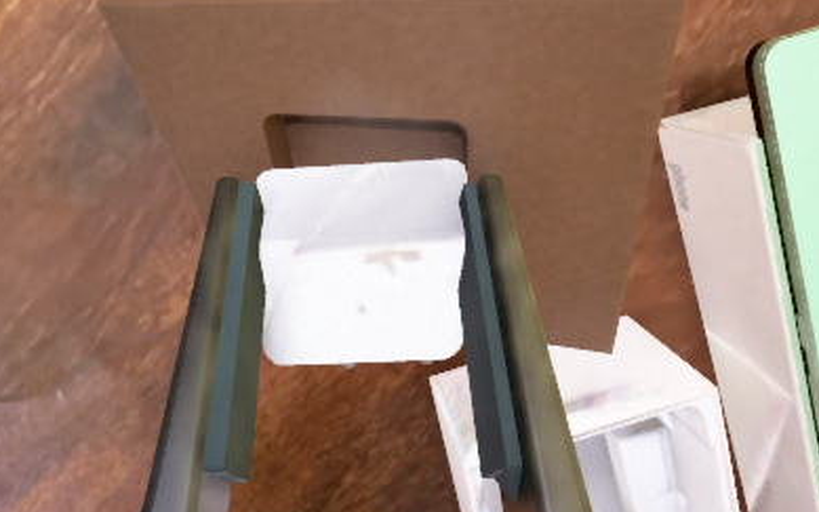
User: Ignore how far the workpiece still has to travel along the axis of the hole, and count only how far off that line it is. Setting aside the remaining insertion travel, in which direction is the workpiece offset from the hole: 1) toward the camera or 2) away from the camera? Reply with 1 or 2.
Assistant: 2

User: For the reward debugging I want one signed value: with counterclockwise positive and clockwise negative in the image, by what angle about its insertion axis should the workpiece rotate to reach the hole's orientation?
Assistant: 4°

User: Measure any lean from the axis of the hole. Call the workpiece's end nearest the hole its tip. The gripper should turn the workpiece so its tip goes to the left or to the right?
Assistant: So the tip goes to the right.

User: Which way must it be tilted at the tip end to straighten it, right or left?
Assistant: right

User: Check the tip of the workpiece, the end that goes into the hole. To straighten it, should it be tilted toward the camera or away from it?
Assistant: Toward the camera

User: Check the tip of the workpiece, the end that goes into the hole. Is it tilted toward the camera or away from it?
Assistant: Away from it

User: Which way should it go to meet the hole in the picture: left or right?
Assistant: Left
